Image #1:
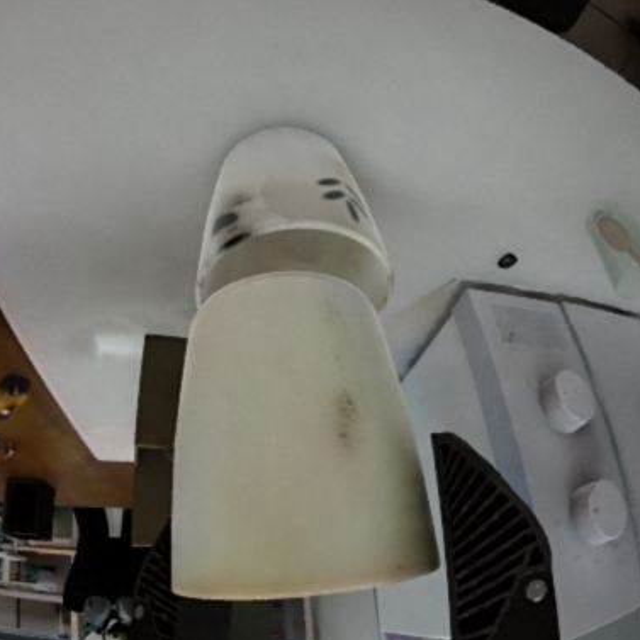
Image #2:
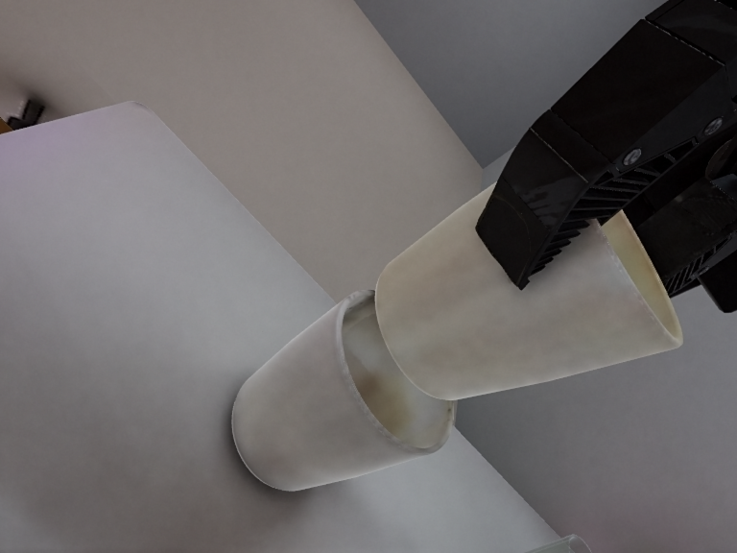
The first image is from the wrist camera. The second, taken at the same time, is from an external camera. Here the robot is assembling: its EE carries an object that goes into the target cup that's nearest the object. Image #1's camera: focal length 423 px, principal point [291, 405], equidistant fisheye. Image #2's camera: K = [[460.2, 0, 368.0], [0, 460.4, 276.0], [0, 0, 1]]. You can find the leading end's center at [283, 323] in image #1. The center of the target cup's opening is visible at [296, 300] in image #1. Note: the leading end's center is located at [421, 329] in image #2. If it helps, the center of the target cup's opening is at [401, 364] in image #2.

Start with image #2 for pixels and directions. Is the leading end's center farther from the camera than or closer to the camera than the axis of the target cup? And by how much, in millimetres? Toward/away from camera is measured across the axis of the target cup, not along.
2.4 mm farther
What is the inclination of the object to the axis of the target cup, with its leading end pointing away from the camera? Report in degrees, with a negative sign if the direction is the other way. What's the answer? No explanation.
+4
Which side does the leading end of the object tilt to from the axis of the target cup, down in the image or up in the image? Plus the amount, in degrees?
4° up
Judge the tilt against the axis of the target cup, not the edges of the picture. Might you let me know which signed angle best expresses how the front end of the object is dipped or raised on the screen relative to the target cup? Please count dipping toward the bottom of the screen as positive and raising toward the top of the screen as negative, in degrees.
-4°
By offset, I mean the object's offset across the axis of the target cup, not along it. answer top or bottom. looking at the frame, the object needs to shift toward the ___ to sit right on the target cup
bottom
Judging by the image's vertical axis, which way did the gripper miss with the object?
Up
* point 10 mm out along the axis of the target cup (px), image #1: [298, 319]
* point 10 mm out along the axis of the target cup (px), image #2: [417, 356]
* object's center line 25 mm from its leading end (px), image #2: [466, 308]
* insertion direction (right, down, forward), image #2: [-0.72, 0.49, 0.49]
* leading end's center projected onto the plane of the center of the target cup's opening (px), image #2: [393, 345]
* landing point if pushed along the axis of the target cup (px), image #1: [280, 288]
